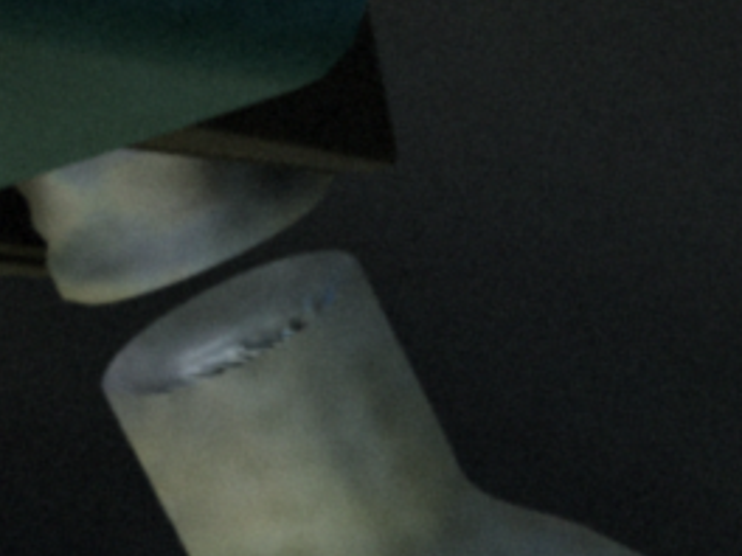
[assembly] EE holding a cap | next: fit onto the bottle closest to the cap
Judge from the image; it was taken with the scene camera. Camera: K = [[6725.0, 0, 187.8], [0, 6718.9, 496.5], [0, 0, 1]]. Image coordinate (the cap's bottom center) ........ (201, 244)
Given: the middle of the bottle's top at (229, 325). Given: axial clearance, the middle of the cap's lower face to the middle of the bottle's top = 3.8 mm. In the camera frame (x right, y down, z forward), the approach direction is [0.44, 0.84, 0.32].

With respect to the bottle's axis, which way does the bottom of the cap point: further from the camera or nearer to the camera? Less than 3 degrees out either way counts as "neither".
nearer

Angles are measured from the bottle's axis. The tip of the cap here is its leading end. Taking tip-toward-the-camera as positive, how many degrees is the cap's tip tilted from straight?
6 degrees

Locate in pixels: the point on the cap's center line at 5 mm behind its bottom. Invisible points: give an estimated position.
(180, 198)

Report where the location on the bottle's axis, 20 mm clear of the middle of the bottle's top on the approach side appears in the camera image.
(137, 144)

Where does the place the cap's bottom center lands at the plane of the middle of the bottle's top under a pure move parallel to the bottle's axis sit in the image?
(219, 278)

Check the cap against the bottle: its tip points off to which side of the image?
Left

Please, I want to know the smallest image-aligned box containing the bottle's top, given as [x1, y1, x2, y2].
[102, 250, 358, 401]

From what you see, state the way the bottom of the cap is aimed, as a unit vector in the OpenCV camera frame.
[0.41, 0.89, 0.21]

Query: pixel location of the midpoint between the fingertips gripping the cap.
(194, 104)

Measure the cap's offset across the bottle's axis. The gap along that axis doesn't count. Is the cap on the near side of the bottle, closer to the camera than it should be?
No

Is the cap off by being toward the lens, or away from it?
Away from the lens, 15.2 mm.

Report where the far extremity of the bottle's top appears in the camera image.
(210, 287)

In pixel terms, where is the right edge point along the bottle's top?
(357, 259)
